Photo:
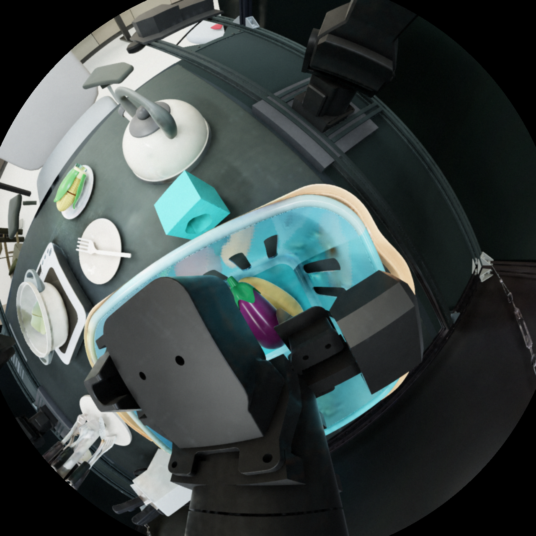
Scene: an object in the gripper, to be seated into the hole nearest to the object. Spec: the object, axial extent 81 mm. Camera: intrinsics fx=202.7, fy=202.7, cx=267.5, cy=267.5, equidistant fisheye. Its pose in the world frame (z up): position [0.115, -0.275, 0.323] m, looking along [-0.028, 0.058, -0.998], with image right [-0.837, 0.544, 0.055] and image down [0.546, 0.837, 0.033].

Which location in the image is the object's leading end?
[228, 277]
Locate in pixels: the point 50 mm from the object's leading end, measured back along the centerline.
[262, 320]
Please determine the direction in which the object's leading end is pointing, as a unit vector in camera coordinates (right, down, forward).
[-0.59, -0.80, -0.12]
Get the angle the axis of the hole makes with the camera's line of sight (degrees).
58°
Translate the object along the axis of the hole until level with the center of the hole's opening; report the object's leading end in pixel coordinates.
[198, 224]
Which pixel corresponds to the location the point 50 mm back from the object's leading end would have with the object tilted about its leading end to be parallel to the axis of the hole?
[259, 326]
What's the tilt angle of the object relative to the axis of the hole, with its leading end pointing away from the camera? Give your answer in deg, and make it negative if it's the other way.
-18
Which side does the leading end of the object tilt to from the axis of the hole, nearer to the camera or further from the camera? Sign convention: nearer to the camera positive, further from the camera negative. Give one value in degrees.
18
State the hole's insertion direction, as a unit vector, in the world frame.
[0.00, -0.97, -0.26]
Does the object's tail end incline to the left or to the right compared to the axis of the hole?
right
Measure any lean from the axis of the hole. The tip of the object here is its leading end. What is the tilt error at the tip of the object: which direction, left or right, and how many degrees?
Left, 6°
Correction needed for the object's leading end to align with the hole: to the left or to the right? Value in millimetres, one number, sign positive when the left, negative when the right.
-0.3
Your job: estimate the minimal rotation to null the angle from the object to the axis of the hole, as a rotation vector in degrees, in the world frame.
[18, 1, -3]
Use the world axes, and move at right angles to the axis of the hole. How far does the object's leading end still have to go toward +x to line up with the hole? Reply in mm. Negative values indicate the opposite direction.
-0.2
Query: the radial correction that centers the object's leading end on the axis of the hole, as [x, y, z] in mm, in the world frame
[-0.2, 0.1, -0.4]
